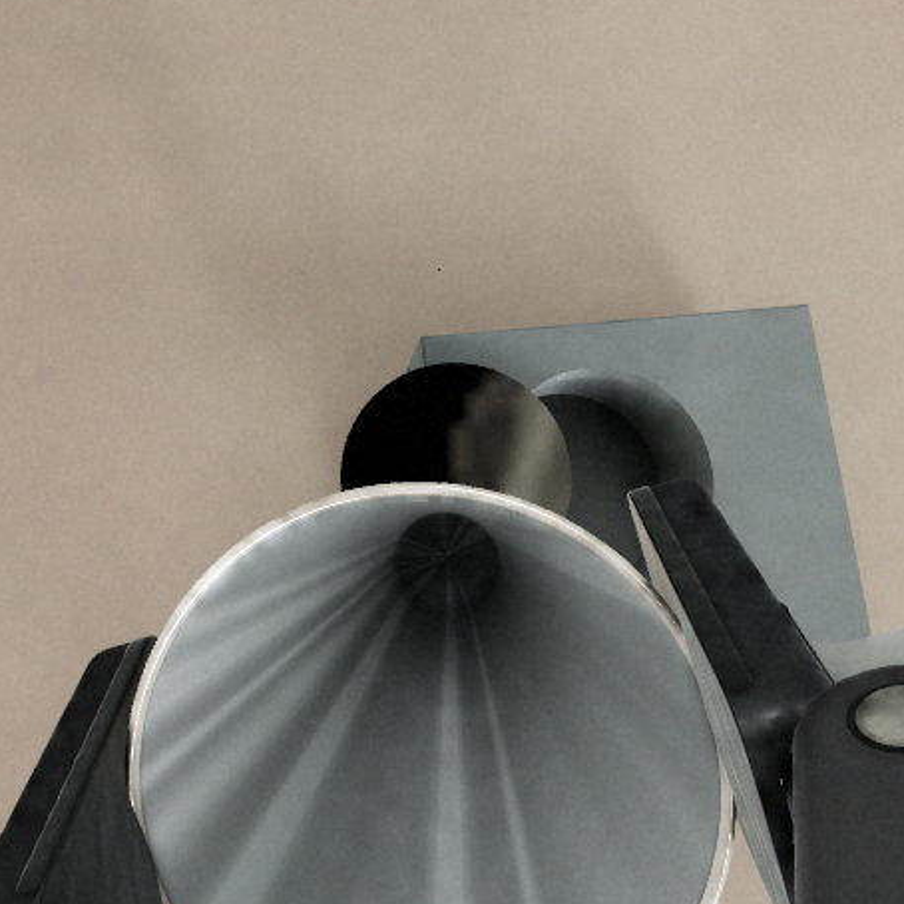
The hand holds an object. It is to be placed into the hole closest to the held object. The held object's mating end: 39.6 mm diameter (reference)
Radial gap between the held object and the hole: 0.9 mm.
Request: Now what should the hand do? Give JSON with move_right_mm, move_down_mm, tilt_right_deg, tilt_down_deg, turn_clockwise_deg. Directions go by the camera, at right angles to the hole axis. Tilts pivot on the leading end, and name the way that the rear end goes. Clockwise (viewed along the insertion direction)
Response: {"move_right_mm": 28.9, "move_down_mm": -0.7, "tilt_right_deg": 7, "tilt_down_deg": -15, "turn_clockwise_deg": 0}
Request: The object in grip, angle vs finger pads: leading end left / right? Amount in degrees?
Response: 0°
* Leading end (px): (455, 477)
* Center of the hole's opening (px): (603, 478)
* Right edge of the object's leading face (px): (571, 480)
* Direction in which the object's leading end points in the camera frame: [0.08, -0.01, 1.00]
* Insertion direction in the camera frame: [-0.04, 0.26, 0.96]
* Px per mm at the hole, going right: 5.4
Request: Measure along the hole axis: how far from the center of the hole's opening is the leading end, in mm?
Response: Can't tell exactly when looking along the axis: probably 1 to 25 mm. A side view would settle it.
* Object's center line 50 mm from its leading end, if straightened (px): (494, 450)
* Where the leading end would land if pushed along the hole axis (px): (447, 482)
